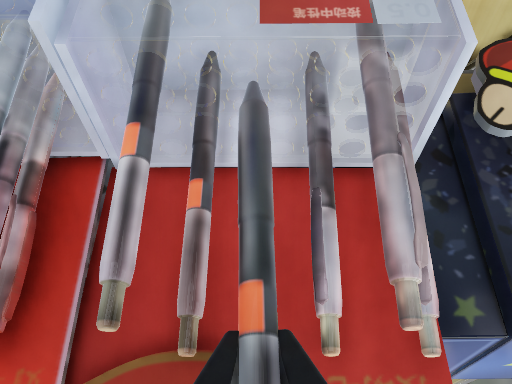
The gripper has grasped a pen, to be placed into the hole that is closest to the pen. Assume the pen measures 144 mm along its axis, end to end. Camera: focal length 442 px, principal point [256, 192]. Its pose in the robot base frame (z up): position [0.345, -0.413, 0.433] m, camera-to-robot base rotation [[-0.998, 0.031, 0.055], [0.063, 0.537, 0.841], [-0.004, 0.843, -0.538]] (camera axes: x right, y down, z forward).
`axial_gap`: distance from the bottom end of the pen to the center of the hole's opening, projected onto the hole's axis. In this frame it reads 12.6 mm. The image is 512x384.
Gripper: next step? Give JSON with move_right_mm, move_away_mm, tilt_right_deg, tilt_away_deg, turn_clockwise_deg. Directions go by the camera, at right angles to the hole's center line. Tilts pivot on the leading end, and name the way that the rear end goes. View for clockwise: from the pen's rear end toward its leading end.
{"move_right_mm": -4.8, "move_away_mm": 2.6, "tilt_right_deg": -1, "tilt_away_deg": 0, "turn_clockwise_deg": 0}
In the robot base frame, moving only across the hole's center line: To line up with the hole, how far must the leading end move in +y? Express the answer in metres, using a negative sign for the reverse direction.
0.0021
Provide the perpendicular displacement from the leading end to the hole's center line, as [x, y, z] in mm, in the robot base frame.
[5.1, 2.1, 0.0]
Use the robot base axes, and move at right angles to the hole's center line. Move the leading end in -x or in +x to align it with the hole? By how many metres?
0.0051 m +x
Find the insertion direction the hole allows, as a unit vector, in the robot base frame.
[0.00, 0.00, -1.00]
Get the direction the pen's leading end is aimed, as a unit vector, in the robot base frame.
[0.02, 0.01, -1.00]
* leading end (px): [253, 82]
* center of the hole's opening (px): [240, 64]
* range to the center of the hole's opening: 17.4 cm
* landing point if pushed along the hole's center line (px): [253, 59]
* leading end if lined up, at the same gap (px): [239, 87]
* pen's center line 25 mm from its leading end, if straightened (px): [252, 137]
